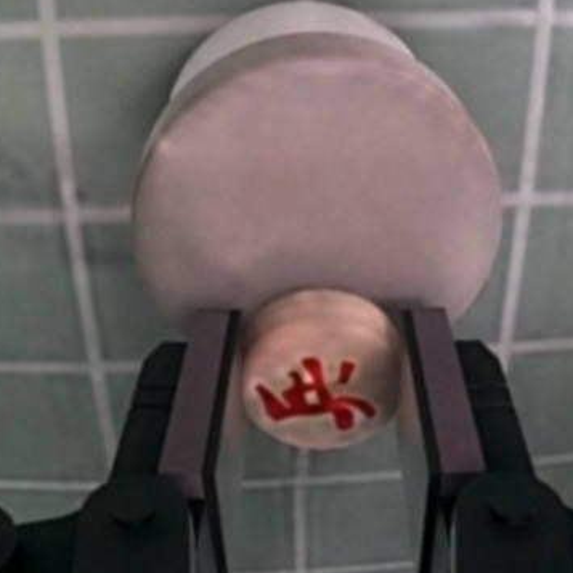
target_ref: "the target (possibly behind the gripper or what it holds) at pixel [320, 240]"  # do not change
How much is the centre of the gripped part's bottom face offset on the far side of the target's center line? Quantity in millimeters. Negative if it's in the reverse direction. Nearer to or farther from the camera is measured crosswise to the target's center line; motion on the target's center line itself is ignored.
18.8
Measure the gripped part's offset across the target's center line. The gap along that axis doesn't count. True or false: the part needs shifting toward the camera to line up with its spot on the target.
True
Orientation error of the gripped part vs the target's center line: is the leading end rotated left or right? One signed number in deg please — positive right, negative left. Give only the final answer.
5
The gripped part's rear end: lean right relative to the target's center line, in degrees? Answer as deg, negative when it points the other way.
-5
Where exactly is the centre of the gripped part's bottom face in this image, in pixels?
(321, 351)
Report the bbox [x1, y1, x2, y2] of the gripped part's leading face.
[241, 285, 400, 410]
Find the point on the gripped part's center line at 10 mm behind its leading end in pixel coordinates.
(321, 392)
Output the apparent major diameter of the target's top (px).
372 px
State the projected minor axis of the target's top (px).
322 px
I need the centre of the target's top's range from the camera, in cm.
12.3 cm
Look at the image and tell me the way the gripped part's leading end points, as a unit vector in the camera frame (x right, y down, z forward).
[-0.03, -0.42, 0.91]
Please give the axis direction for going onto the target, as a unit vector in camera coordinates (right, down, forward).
[-0.12, -0.41, 0.90]
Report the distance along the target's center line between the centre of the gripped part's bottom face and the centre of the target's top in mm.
1.7 mm
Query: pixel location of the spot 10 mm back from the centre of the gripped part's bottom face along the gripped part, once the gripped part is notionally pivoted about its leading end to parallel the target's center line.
(327, 392)
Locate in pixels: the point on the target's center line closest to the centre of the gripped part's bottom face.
(321, 246)
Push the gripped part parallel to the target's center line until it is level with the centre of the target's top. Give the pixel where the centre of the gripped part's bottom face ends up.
(320, 345)
